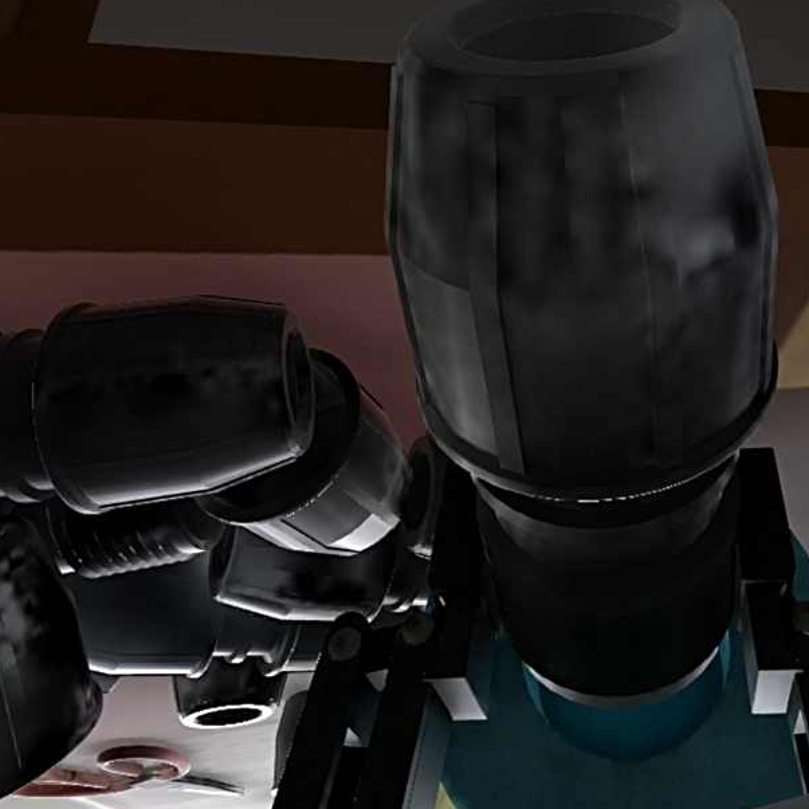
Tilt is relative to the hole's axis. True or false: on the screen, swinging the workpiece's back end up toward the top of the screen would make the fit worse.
True
